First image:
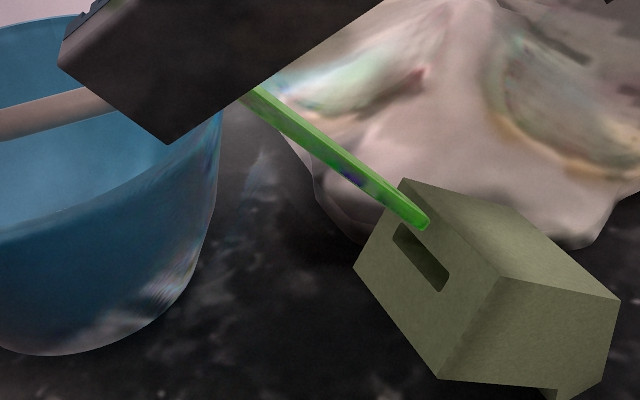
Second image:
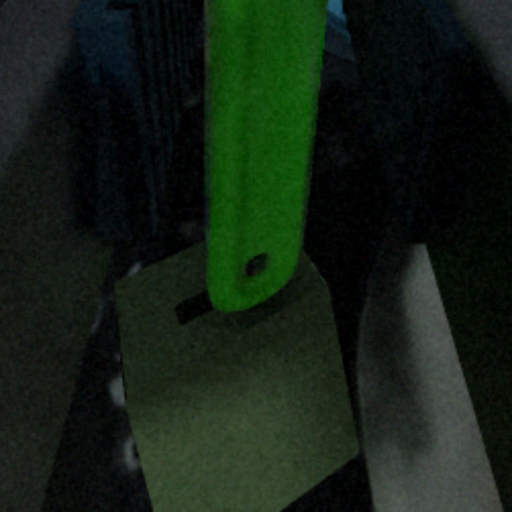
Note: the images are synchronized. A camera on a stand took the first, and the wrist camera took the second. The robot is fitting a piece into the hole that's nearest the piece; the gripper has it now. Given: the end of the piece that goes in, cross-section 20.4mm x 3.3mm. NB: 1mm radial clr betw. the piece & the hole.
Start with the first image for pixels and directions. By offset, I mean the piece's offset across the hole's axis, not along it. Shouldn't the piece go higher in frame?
No
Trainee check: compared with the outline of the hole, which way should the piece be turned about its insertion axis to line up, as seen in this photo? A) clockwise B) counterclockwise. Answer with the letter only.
A
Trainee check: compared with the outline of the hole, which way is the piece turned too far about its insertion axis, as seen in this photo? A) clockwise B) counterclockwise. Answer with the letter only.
B
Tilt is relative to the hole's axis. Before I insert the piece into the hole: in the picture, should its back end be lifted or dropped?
Dropped
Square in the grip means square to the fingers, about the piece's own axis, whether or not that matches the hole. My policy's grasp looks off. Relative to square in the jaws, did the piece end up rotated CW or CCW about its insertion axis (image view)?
CCW
